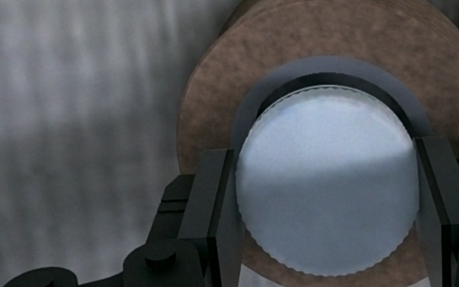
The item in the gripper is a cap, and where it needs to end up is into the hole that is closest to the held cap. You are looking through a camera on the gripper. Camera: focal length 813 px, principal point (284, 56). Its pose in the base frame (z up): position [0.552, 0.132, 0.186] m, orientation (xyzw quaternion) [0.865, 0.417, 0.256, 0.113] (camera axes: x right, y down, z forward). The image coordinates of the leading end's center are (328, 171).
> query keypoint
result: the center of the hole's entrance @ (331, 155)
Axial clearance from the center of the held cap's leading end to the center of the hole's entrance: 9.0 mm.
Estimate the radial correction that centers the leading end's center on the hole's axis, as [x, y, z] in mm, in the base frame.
[-0.2, -0.4, -0.3]

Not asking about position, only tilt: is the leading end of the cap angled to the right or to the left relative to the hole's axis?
left

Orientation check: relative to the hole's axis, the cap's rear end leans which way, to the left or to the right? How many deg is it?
5° right

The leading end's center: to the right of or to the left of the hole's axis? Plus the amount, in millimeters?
0 mm

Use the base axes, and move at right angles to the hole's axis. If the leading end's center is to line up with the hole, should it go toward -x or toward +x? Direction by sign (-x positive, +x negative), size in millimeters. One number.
0

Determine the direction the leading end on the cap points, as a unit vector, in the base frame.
[0.48, 0.13, -0.87]

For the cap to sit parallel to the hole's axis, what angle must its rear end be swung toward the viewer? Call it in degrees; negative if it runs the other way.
-11

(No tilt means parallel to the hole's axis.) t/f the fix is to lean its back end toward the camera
false

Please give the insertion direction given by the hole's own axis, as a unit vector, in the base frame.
[0.42, 0.33, -0.85]

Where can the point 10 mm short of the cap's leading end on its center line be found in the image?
(328, 184)

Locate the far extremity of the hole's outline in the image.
(307, 229)

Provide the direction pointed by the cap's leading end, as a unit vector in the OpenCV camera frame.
[0.05, -0.12, 0.99]

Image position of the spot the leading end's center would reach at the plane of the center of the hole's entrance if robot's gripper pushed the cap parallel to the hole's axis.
(333, 155)

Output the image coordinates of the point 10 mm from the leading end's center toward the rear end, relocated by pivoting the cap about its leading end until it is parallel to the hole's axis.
(322, 191)

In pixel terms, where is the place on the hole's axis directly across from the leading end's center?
(326, 171)
